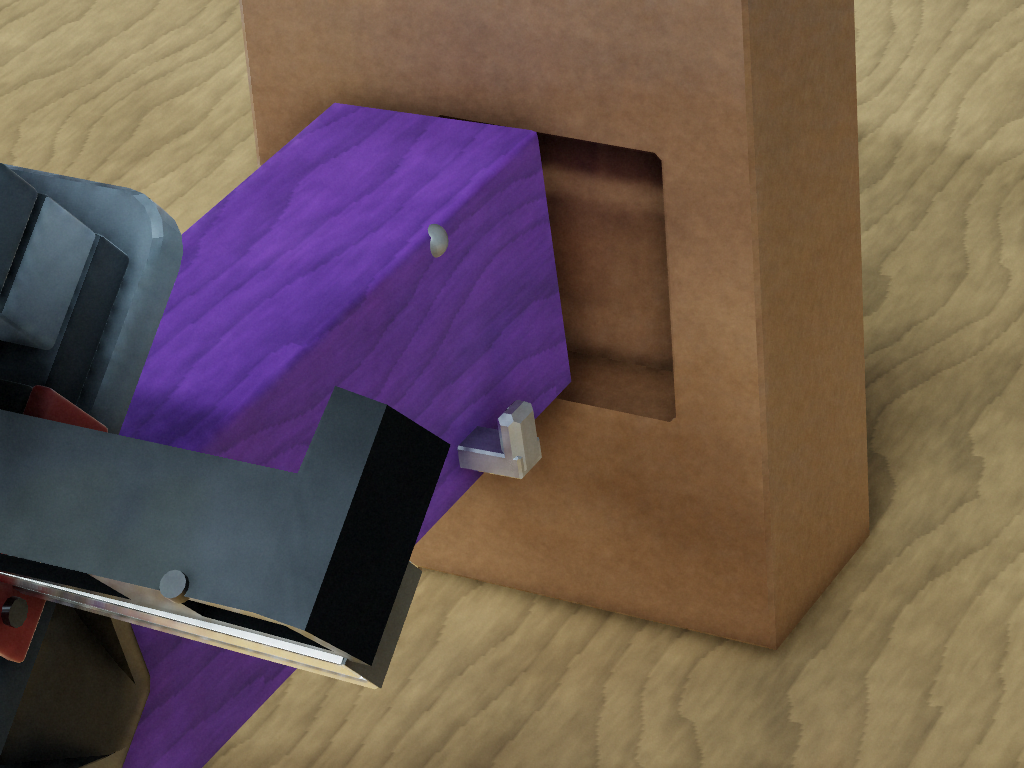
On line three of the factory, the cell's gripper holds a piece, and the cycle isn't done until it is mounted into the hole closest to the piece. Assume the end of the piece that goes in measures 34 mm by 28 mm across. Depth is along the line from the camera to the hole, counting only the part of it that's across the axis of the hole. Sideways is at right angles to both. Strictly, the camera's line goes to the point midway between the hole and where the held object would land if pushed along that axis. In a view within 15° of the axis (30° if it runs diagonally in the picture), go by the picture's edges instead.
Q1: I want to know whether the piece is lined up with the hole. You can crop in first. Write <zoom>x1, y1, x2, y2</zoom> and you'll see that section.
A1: <zoom>190, 0, 820, 630</zoom>
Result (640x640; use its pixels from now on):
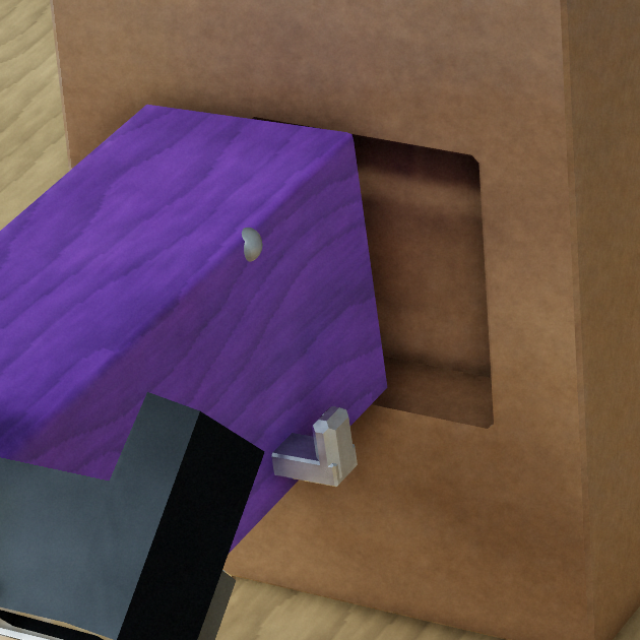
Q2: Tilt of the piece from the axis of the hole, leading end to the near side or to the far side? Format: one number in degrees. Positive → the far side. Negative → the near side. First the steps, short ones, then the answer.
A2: Leading end at [268, 245]
30 mm back along its center line: [134, 373]
If it were straight, that would be at [137, 366]
The difference has a component of 6.9 px to the far side
At about 6.59 px/mm, that's 6.9 / 6.59 = 1.0 mm
Its tail end leans asin(1.0 / 30) = 2° that way, so its leading end points to the near side
=> -2
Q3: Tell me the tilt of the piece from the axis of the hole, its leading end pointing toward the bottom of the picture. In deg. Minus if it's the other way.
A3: -1
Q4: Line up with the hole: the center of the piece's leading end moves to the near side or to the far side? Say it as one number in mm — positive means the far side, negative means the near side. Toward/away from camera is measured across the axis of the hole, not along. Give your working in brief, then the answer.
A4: Leading end at [268, 245], hole at [371, 273]
Gap along the axis ≈ 4.5 mm
Pushed straight in, it lands at [287, 228]
Its miss has a component of 30.3 px to the far side
Scale that way ≈ 6.57 px/mm
Offset = 30.3 / 6.57 = 4.6 mm
=> -4.6
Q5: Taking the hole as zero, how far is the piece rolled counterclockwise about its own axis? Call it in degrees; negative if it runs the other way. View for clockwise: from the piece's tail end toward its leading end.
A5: +3
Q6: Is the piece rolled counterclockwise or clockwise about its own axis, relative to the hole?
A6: Counterclockwise
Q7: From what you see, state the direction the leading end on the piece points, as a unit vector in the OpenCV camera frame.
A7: [0.48, -0.49, 0.72]
